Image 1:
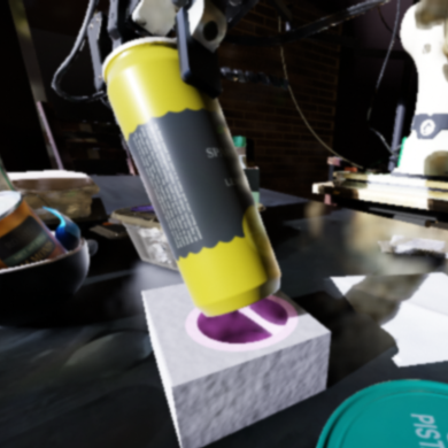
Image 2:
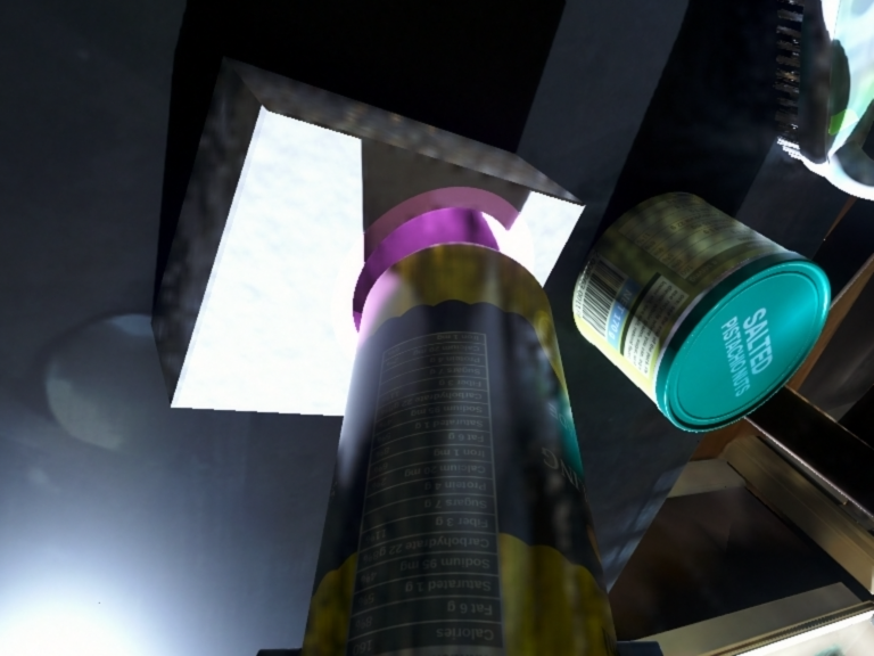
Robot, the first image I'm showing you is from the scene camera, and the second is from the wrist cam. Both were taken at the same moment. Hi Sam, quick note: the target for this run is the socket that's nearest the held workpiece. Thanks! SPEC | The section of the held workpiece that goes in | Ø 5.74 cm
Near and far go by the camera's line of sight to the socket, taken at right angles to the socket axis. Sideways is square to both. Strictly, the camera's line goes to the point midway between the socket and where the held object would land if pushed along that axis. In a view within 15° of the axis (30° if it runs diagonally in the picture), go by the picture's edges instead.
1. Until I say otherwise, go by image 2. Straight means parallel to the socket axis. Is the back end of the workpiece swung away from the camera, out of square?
No
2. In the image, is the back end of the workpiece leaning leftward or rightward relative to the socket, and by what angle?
Leftward, 21°
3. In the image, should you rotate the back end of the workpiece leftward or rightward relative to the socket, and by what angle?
Rightward, 21°
